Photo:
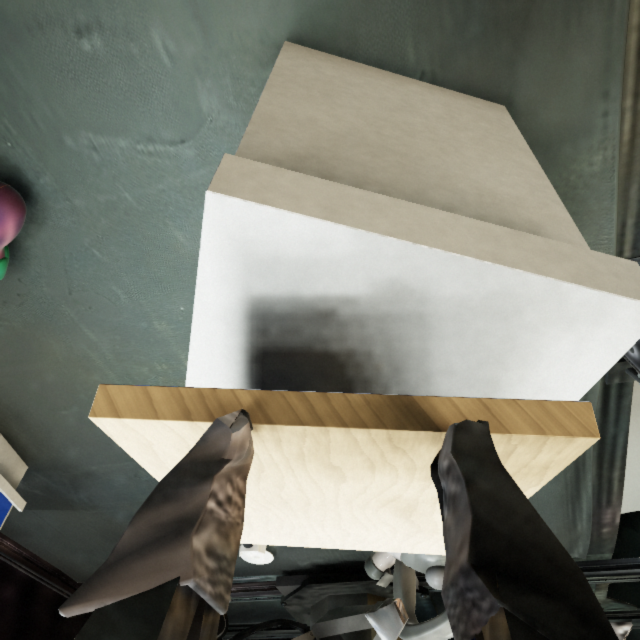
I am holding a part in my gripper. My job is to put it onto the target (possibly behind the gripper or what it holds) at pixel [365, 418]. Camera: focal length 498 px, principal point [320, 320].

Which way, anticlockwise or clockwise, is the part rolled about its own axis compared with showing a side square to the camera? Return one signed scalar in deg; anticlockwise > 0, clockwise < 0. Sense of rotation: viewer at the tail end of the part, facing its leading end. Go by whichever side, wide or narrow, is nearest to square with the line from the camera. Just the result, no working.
1.1
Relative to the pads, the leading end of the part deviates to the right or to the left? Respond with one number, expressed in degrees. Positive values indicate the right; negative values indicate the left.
-0.9
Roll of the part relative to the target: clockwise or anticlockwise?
Anticlockwise
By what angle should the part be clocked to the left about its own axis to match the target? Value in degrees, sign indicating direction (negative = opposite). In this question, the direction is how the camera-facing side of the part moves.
-16.1
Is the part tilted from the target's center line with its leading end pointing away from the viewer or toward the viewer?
Toward
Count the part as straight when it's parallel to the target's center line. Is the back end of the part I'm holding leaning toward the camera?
No.
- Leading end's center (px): [339, 485]
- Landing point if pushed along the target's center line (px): [342, 415]
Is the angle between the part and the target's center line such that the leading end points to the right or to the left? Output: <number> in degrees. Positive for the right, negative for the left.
0.5
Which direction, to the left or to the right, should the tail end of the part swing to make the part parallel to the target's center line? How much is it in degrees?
Right, 0.5°
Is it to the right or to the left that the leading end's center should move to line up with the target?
Right
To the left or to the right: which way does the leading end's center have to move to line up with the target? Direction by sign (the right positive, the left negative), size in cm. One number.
0.73
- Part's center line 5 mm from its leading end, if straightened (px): [339, 502]
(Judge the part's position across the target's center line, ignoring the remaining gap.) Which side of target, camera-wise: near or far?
Near.
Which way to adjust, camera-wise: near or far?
Far.
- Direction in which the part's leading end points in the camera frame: [0.06, -0.83, 0.55]
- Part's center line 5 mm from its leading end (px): [339, 503]
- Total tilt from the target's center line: 14.1°
